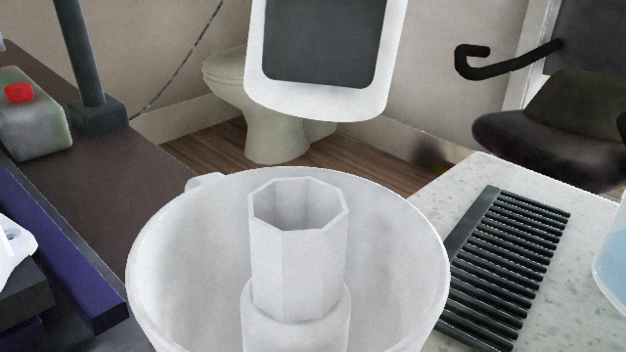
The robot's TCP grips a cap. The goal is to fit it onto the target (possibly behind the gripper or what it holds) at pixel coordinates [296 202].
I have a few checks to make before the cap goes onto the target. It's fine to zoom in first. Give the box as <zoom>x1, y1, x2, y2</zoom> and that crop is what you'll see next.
<zoom>160, 50, 400, 290</zoom>
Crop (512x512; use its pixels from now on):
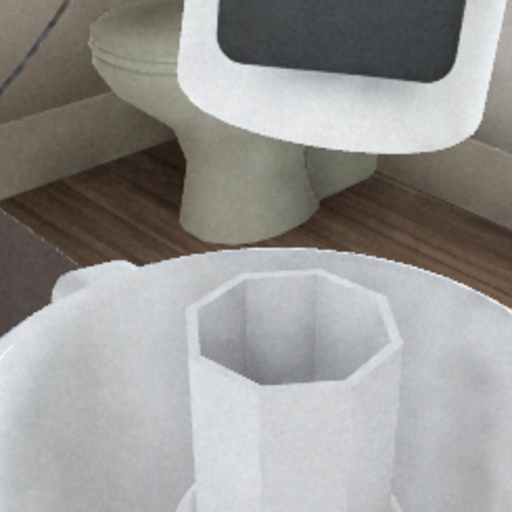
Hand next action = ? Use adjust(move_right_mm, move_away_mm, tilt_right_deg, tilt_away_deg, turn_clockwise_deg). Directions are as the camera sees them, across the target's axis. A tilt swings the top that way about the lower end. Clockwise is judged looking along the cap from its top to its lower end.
adjust(-3.9, 0.4, -7, -8, 0)
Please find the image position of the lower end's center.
(327, 108)
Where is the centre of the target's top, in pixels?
(291, 325)
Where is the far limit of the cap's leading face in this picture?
(324, 73)
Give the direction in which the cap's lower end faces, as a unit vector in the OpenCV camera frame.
[-0.15, 0.90, 0.40]
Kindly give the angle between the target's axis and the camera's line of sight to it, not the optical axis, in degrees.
55
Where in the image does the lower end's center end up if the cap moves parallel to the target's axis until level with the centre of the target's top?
(321, 327)
